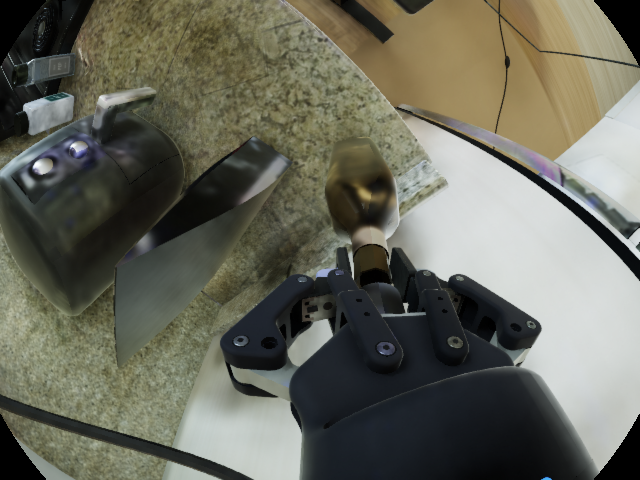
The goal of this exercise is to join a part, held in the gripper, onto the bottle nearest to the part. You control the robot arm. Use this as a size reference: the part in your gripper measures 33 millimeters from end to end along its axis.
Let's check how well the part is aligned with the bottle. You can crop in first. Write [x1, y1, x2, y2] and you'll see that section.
[340, 250, 440, 350]
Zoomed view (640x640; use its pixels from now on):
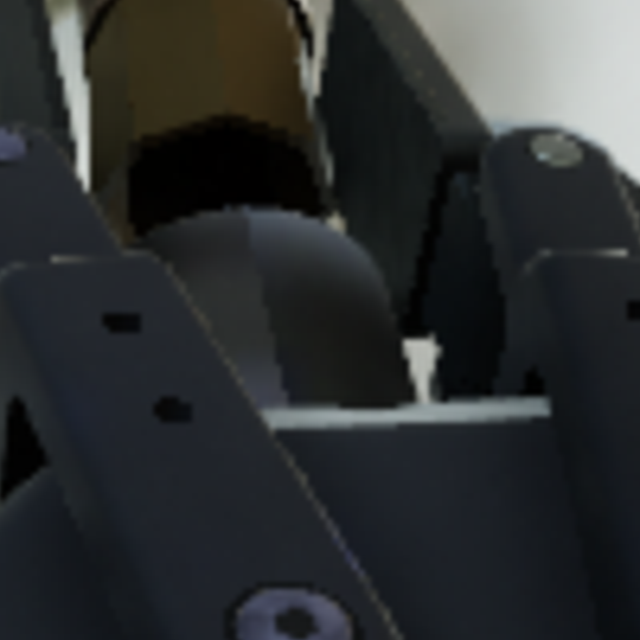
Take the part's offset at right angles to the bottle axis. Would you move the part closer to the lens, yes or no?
No
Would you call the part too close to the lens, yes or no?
Yes
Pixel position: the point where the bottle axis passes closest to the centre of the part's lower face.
[230, 332]
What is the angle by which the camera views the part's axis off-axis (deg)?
47
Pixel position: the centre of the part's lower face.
[224, 321]
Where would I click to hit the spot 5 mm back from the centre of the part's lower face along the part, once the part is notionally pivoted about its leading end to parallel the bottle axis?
[228, 361]
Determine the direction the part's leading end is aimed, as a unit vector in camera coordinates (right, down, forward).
[0.02, -0.54, 0.84]
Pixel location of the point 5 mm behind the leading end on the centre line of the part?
[231, 360]
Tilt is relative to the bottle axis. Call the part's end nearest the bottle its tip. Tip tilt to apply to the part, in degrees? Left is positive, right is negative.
-4°
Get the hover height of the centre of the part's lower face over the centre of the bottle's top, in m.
0.0170
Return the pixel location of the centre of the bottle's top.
[216, 208]
